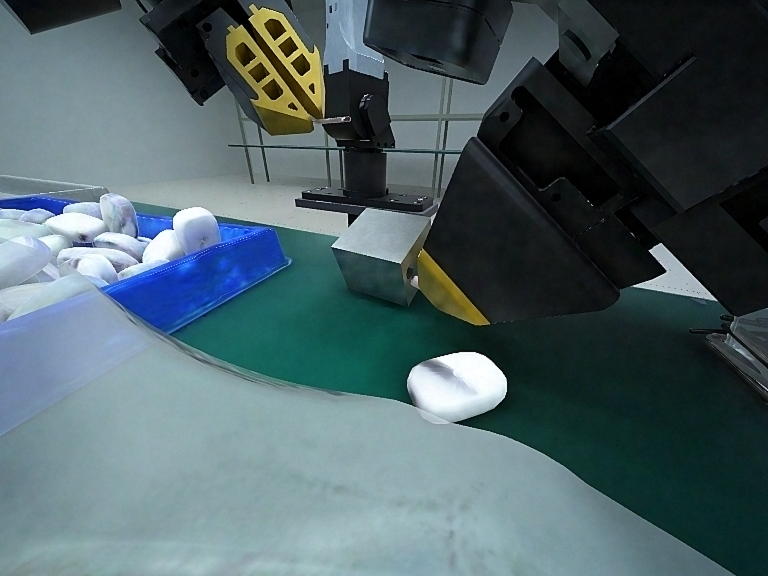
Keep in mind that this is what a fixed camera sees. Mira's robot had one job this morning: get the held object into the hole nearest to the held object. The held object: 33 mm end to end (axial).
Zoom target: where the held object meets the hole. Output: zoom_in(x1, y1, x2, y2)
zoom_in(370, 210, 470, 310)
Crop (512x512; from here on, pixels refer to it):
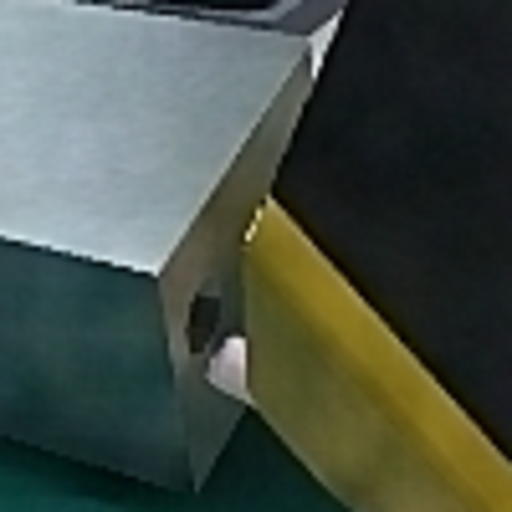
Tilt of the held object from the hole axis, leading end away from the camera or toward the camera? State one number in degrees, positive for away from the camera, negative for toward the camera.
-6.4
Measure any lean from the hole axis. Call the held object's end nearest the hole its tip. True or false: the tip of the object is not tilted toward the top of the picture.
False
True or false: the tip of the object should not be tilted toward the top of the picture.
True
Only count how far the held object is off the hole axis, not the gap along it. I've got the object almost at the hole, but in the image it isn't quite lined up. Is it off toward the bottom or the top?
bottom
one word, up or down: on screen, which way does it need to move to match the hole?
up
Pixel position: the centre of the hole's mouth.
[204, 315]
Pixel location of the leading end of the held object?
[219, 357]
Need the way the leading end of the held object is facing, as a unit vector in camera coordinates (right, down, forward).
[-0.83, -0.48, 0.31]
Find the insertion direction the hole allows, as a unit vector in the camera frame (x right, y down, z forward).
[-0.86, -0.25, 0.43]
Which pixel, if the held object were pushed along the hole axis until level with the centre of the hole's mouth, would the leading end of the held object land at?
[189, 349]
